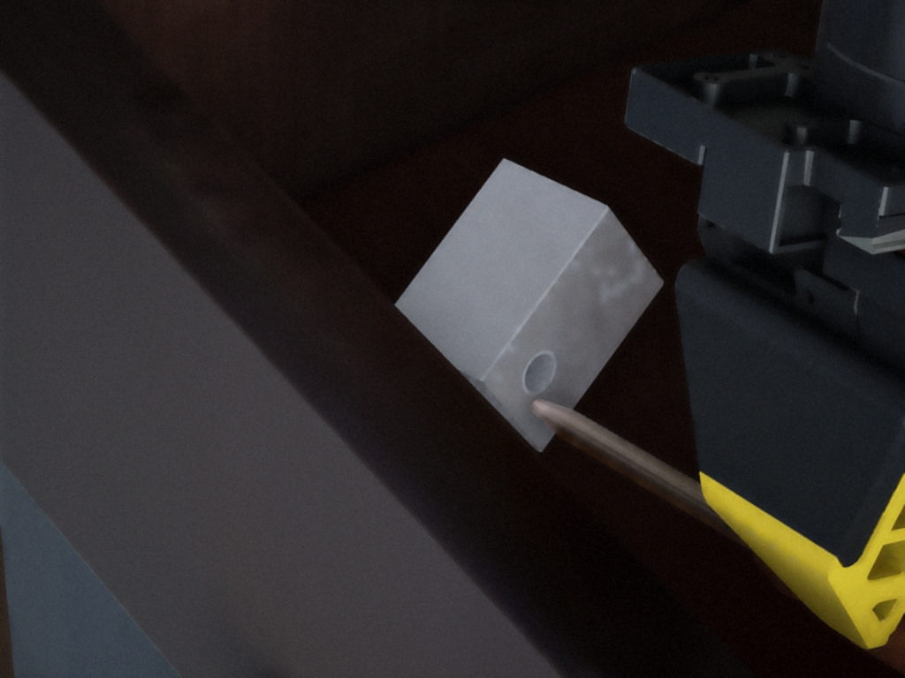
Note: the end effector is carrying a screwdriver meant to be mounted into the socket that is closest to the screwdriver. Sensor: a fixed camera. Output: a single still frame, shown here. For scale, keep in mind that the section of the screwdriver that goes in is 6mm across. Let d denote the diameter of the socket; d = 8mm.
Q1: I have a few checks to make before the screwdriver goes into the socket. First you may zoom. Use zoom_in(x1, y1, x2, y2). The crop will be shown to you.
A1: zoom_in(490, 320, 670, 500)
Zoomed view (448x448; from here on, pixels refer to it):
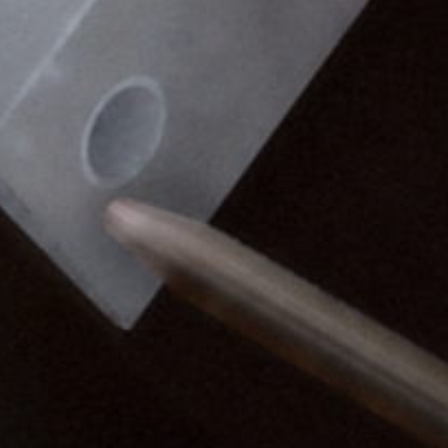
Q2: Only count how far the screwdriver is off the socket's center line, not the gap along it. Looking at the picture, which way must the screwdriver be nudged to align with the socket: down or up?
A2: Up
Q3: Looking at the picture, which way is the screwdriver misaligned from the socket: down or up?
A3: Down
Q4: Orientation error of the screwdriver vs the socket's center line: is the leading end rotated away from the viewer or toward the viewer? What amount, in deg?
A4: 8° away
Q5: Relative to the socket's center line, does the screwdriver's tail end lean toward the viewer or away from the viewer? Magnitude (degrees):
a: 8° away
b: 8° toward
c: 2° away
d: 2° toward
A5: b
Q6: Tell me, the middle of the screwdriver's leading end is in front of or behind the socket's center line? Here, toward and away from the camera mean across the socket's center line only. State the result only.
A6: behind
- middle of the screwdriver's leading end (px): [118, 215]
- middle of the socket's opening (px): [123, 132]
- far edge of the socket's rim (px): [150, 146]
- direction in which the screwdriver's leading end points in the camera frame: [-0.59, -0.34, 0.73]
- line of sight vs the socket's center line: 53°
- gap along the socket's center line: 1.7 mm
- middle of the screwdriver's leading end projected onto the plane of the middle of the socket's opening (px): [103, 207]
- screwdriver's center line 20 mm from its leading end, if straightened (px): [300, 309]
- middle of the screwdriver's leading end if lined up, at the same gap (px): [138, 140]
